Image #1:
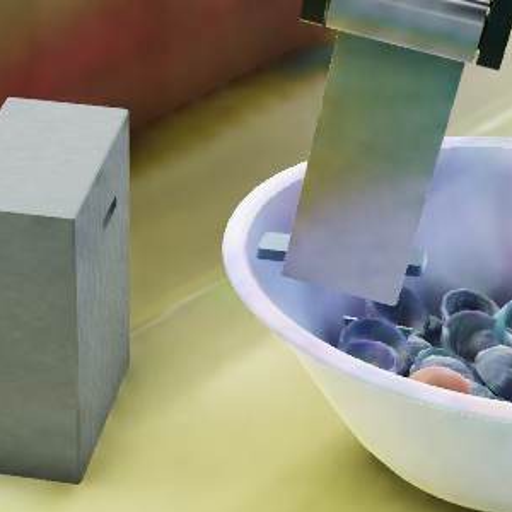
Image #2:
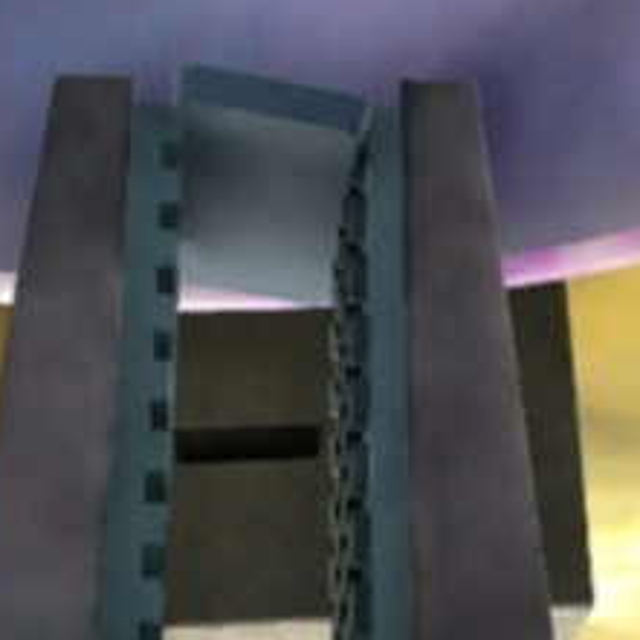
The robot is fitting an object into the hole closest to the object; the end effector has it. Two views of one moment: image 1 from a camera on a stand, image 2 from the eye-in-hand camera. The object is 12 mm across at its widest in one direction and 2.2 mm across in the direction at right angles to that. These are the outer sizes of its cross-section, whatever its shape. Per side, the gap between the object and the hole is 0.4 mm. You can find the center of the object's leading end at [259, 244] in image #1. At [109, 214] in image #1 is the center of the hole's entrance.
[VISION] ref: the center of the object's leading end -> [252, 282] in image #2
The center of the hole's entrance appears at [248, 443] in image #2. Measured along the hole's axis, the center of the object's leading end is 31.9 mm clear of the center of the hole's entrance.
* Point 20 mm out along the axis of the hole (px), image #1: [203, 224]
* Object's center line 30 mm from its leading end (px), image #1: [403, 260]
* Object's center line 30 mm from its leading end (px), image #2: [267, 124]
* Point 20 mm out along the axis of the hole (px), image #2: [249, 373]
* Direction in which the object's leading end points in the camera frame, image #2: [-0.14, 0.45, 0.88]
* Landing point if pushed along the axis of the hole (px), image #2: [249, 407]
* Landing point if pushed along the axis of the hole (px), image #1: [109, 227]

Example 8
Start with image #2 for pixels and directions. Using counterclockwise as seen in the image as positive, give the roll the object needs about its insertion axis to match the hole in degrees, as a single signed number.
13

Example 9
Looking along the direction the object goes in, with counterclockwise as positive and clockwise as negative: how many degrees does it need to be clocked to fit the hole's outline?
13°

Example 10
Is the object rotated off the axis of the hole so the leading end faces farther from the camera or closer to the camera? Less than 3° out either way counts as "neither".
neither

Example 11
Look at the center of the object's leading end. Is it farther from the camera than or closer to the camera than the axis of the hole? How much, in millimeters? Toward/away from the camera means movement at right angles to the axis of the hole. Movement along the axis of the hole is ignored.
Farther, 3.2 mm

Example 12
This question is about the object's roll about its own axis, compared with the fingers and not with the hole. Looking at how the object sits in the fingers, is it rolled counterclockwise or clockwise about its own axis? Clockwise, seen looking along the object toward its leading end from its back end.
Clockwise

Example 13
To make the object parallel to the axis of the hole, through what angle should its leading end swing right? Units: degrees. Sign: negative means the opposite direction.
1

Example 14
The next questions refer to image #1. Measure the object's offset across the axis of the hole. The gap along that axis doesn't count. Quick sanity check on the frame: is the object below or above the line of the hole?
Below

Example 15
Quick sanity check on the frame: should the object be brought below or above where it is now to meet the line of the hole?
Above
